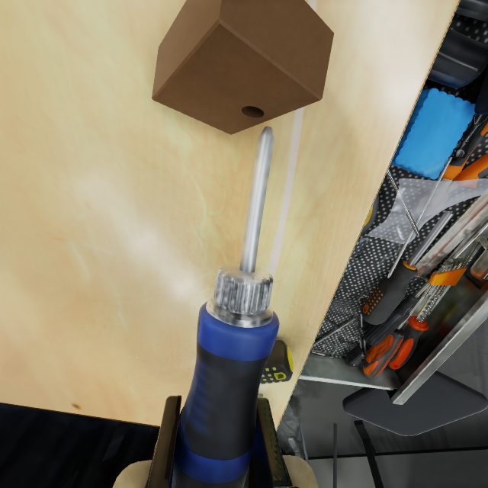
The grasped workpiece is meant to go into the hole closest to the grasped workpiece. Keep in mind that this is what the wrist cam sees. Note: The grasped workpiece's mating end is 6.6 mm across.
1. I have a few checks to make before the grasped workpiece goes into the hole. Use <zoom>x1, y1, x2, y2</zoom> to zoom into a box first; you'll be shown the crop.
<zoom>200, 60, 350, 210</zoom>
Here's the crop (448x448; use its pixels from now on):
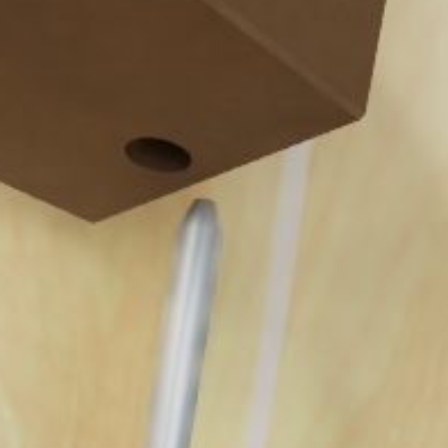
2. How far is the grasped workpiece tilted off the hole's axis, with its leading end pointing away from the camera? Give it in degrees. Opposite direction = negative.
-4
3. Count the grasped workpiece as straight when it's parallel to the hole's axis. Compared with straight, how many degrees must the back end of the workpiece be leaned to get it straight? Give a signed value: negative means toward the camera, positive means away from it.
-4°
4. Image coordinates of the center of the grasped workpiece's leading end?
(205, 202)
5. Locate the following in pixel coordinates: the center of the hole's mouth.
(158, 155)
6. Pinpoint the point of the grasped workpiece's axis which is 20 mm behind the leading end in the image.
(177, 359)
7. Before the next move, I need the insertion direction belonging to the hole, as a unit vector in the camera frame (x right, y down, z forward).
[0.17, -0.98, -0.07]
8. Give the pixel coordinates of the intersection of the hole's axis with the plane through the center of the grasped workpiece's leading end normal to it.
(151, 193)
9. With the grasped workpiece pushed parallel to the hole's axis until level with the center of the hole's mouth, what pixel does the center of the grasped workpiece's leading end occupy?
(211, 164)
